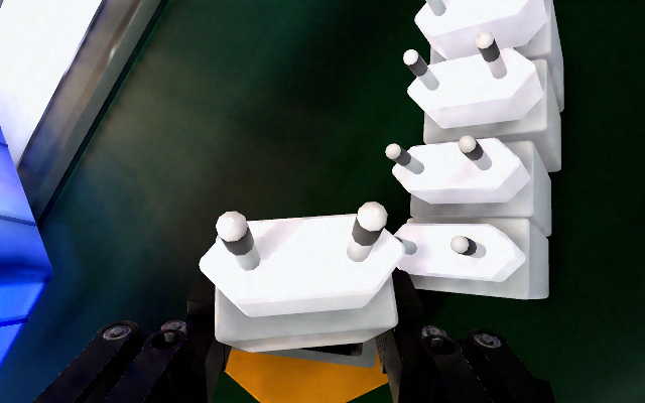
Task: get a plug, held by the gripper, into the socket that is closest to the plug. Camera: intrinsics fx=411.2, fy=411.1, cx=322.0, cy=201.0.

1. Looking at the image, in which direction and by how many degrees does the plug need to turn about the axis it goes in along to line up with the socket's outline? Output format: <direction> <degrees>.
clockwise 12.0
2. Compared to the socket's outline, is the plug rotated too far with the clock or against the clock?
against
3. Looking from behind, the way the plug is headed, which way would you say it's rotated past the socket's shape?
Counterclockwise.
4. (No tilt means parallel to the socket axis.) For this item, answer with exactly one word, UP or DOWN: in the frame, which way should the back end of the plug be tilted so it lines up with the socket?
UP
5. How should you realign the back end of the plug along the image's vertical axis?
Tilt it up
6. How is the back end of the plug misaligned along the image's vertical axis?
Tilted down
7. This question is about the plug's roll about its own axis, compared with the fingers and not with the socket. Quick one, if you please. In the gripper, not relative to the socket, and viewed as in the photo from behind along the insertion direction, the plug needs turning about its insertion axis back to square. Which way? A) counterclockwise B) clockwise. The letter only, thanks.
B
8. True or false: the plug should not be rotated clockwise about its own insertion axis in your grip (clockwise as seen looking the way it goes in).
False
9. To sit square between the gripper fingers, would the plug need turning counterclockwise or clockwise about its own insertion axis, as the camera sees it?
Clockwise
